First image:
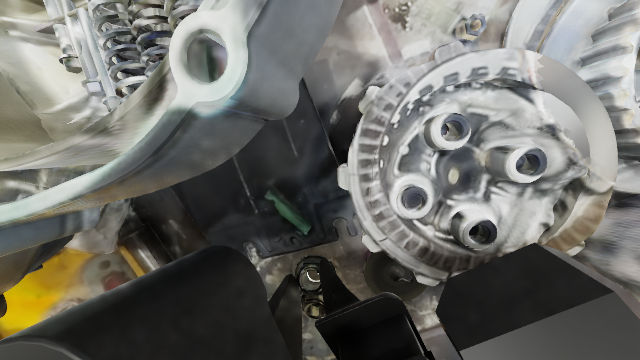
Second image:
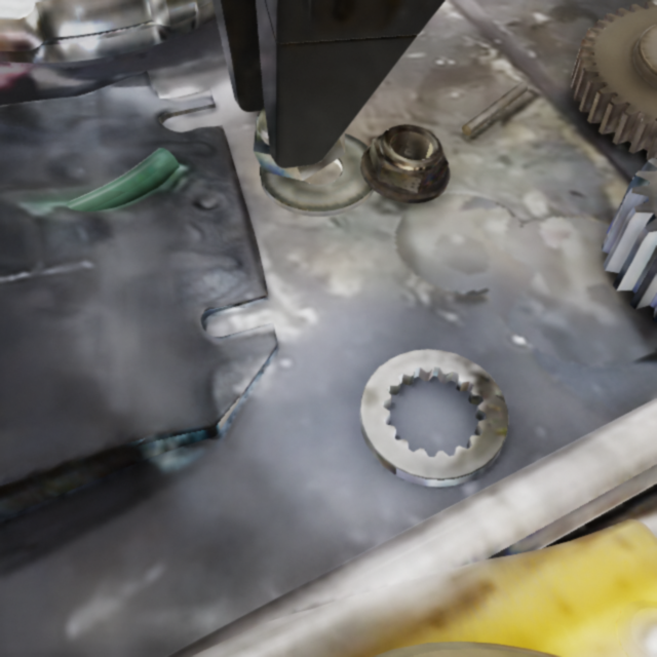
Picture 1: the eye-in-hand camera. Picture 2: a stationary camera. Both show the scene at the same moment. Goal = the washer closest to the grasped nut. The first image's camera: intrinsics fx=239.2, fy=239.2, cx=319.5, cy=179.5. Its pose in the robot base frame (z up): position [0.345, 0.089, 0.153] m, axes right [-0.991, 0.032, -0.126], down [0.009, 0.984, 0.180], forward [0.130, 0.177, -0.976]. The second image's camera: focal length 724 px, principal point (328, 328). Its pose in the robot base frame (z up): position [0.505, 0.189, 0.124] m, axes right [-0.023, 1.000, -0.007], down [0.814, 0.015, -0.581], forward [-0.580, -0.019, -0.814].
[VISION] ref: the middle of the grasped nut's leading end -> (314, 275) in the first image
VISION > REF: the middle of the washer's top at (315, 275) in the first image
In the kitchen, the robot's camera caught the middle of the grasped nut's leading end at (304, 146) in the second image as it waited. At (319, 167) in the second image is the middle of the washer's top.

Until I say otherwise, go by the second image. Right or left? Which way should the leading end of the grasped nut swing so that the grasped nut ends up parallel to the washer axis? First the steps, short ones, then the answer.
Leading end at (304, 146)
10 mm back along its center line: (290, 113)
If it were straight, that would be at (302, 111)
The difference has a component of 11.9 px left
At about 4.42 px/mm, that's 11.9 / 4.42 = 2.7 mm
Its back end leans asin(2.7 / 10) = 16° that way, so its leading end points right
Final answer: left
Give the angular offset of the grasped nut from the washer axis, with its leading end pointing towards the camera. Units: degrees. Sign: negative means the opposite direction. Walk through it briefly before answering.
Leading end at (304, 146)
10 mm back along its center line: (290, 113)
If it were straight, that would be at (302, 111)
The difference has a component of 0.4 px towards the camera
At about 2.83 px/mm, that's 0.4 / 2.83 = 0.1 mm
Its back end leans asin(0.1 / 10) = 1° that way, so its leading end points away from the camera
Final answer: -1
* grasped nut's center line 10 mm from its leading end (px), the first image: (311, 280)
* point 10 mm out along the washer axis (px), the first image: (313, 283)
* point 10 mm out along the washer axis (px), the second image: (318, 134)
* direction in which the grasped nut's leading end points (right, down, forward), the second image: [0.28, 0.54, 0.80]
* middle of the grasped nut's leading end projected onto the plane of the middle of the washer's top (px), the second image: (305, 166)
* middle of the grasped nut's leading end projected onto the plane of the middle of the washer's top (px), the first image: (315, 270)
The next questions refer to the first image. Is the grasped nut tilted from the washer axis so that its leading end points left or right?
right
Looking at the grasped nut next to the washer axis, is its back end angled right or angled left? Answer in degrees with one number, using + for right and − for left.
-6
